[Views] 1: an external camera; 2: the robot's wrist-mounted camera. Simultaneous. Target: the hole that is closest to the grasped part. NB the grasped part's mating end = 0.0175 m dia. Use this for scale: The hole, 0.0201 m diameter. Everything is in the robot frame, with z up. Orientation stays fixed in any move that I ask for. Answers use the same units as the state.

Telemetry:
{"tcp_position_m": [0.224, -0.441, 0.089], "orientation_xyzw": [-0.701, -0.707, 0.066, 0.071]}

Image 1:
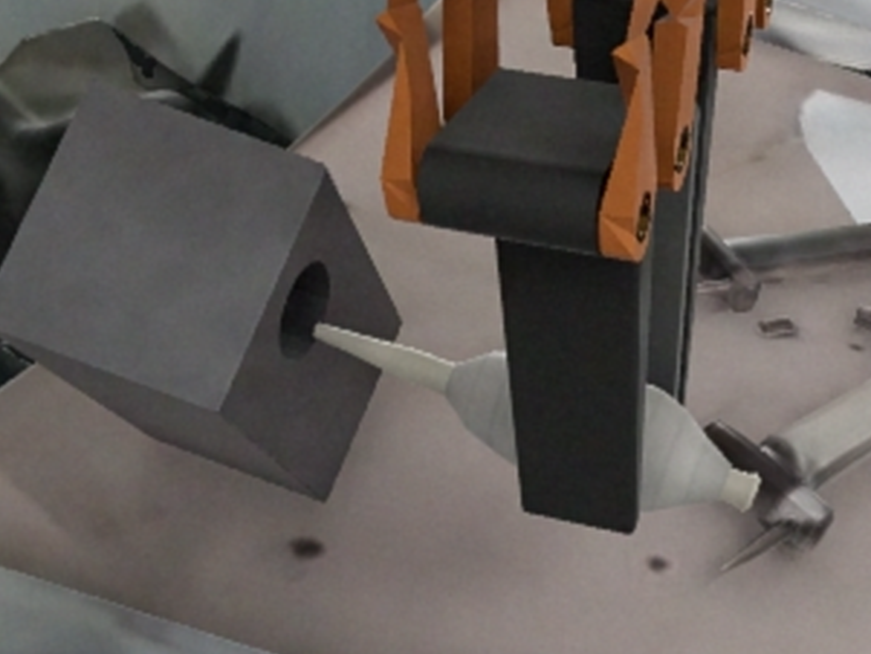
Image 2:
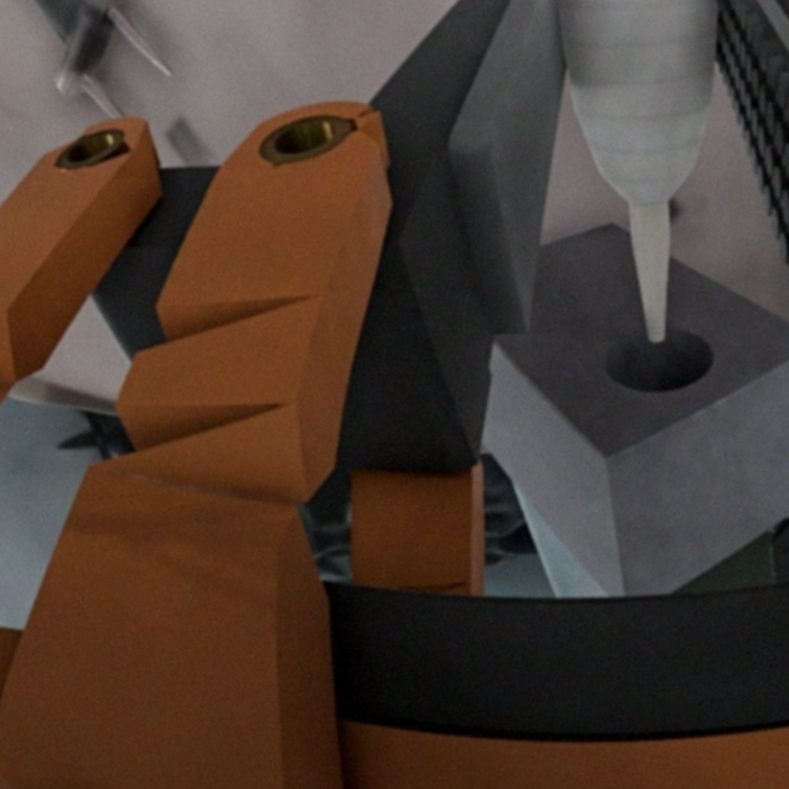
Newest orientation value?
[-0.701, -0.707, 0.066, 0.071]
